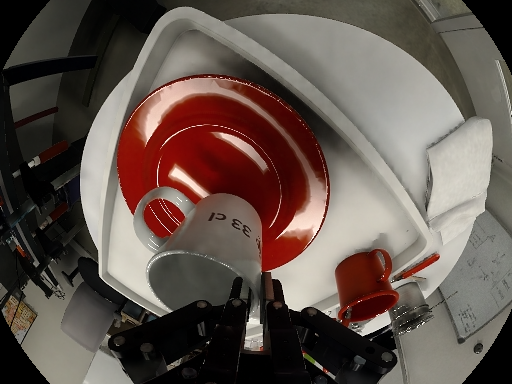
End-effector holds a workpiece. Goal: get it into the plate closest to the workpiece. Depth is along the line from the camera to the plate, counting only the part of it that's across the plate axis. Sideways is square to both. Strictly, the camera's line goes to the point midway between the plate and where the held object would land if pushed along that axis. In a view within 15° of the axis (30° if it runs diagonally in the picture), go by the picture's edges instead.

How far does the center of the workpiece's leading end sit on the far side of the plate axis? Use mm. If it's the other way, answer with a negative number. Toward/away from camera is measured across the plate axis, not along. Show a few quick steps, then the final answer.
Leading end at (224, 228), plate at (200, 198)
Gap along the axis ≈ 14.6 mm
Pushed straight in, it lands at (227, 220)
Its miss has a component of 6.8 px away from the camera
Scale that way ≈ 0.68 px/mm
Offset = 6.8 / 0.68 = 10.0 mm
Answer: 10.0
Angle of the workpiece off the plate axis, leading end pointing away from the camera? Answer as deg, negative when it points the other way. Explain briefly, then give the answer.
If it were straight, the workpiece would be seen about 44° from end-on
It's seen about 33° from end-on
Its tail end leans 44 - 33 = 11° towards the camera, so its leading end points away from the camera
Answer: 11
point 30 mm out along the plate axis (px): (189, 215)
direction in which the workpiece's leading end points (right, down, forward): [0.05, -0.34, 0.94]
